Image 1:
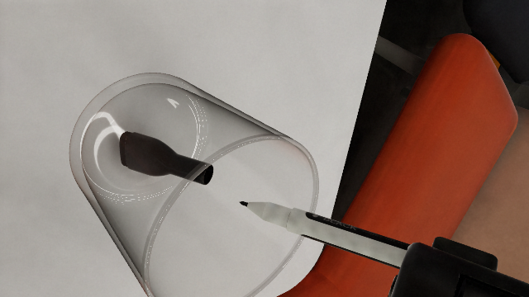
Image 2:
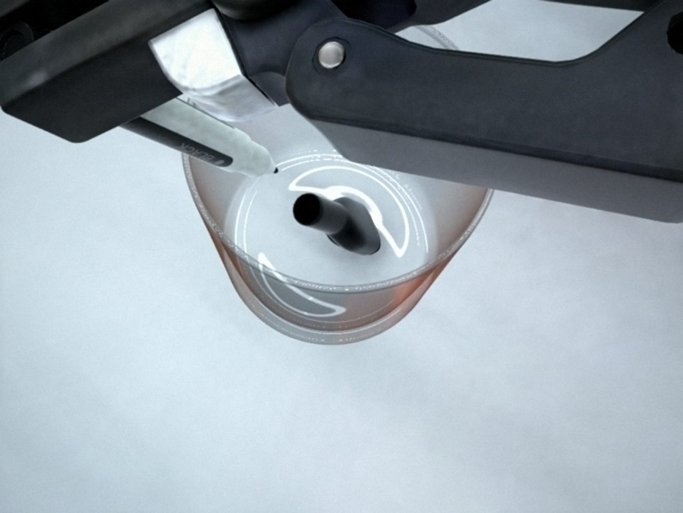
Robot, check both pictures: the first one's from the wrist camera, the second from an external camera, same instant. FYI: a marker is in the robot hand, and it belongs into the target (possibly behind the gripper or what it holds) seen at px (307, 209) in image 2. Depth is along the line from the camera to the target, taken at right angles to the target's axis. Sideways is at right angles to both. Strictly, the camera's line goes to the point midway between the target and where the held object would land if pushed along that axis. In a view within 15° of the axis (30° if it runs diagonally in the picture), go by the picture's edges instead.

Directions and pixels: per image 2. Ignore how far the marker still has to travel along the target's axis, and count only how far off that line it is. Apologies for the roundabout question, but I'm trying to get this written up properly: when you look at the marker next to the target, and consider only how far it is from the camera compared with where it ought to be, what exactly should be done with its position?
Move it closer to the camera

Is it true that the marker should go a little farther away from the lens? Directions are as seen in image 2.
No

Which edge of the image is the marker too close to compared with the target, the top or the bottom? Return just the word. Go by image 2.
top

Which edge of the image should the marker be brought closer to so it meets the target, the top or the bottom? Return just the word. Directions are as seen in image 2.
bottom

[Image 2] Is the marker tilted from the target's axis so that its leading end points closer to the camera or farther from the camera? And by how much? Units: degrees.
3.7 degrees farther

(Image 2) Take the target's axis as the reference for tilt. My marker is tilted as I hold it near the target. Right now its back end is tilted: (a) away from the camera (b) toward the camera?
b
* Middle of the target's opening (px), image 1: (208,174)
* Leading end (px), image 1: (238,201)
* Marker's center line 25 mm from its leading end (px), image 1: (289,218)
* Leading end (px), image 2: (278,171)
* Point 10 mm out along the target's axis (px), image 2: (291,203)
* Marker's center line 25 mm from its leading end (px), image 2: (236,152)
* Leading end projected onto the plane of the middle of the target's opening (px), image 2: (305,183)
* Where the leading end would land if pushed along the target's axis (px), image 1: (205,190)

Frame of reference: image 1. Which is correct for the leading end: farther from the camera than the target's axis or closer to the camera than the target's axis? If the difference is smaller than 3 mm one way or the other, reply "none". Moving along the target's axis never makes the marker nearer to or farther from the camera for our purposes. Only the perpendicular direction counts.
none
